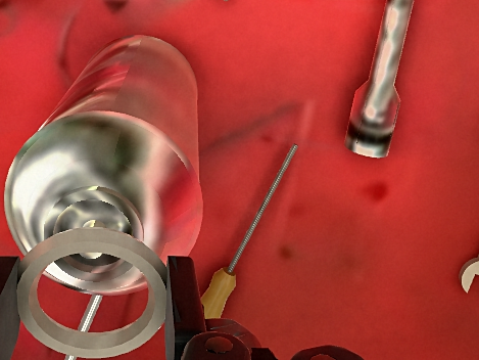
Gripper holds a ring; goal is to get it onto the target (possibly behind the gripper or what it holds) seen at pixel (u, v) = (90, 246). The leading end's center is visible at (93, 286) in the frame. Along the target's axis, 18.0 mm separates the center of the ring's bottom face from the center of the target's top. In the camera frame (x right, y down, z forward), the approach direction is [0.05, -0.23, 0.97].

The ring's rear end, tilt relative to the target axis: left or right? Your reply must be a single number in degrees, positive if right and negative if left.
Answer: 6

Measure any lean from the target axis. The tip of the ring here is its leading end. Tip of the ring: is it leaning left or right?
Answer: Left.

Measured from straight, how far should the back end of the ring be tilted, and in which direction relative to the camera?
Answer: 9°, toward the camera
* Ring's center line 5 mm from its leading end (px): (92, 301)
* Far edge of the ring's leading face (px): (76, 341)
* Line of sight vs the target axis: 31 degrees
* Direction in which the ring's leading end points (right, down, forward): [-0.02, -0.39, 0.92]
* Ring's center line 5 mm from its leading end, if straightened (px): (90, 298)
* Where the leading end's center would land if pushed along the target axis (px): (103, 250)
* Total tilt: 11 degrees
